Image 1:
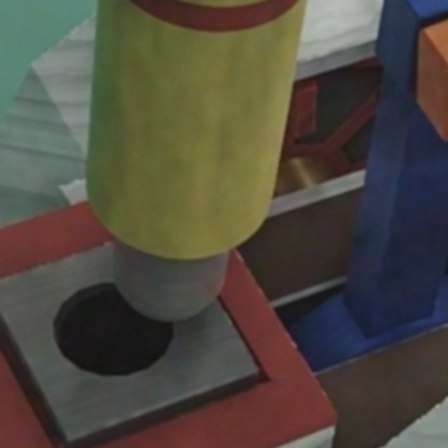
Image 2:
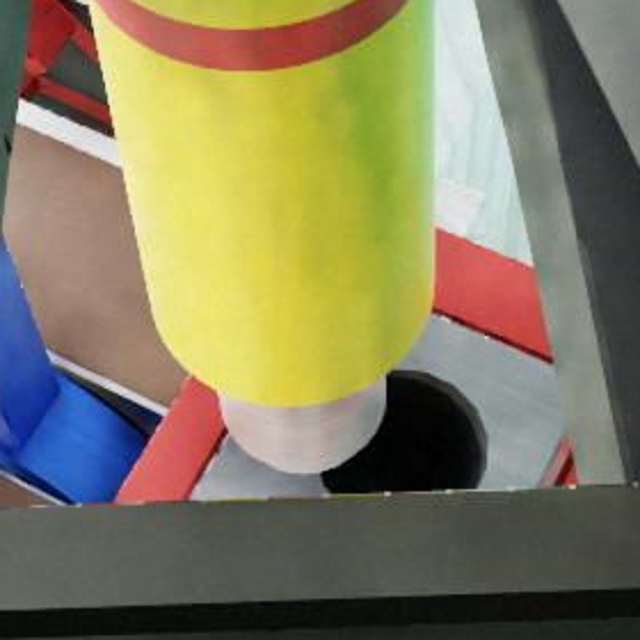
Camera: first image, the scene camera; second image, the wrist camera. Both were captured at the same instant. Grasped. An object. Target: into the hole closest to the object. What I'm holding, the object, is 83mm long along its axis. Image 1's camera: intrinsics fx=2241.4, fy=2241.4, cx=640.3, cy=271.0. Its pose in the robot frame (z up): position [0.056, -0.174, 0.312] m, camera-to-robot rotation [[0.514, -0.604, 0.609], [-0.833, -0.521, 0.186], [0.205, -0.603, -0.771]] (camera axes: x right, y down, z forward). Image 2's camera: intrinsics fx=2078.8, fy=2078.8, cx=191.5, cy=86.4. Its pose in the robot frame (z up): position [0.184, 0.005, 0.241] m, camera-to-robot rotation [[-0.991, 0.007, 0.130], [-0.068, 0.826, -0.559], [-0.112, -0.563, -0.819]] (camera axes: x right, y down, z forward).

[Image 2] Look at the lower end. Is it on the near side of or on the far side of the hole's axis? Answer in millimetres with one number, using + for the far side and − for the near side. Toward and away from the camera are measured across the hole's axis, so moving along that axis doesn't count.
+2.8
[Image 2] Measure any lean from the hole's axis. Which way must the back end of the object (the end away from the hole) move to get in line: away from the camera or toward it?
Toward it
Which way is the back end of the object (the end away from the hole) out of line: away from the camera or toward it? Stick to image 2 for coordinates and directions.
Away from the camera
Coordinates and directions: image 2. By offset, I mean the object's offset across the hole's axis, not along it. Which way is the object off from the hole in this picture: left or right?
left
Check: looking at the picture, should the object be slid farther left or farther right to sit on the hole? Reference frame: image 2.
Farther right
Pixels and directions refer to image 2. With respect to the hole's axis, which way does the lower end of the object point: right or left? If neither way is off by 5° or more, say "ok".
ok
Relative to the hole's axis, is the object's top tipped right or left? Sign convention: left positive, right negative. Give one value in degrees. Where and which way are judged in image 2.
-1.3
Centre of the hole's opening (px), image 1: [113, 328]
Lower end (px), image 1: [167, 283]
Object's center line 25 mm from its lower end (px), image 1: [182, 164]
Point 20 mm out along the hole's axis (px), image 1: [117, 230]
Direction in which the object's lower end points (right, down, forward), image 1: [-0.24, 0.57, 0.79]
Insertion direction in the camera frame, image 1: [-0.21, 0.60, 0.77]
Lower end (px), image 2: [304, 412]
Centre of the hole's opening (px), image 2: [400, 446]
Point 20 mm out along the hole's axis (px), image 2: [393, 337]
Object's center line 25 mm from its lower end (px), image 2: [288, 254]
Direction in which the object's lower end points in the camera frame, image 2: [0.09, 0.60, 0.79]
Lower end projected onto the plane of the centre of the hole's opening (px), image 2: [306, 426]
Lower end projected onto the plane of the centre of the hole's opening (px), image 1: [166, 296]
